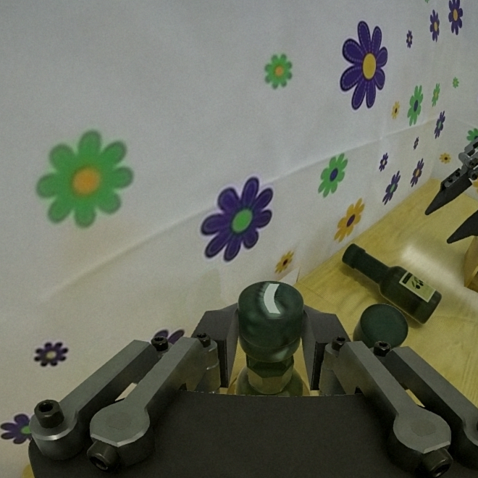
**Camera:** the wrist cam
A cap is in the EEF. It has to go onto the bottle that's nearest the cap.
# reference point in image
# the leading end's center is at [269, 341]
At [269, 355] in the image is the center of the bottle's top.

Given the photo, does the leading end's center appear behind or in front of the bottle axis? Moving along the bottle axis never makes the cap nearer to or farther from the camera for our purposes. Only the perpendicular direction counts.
Behind
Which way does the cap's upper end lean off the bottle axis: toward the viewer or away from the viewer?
Away
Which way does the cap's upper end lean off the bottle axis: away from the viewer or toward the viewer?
Away
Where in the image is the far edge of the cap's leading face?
[269, 321]
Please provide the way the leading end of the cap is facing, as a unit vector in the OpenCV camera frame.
[-0.01, 0.86, 0.51]
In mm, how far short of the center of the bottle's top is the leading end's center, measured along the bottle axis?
4.4 mm
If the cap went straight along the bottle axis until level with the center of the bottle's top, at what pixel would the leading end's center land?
[269, 345]
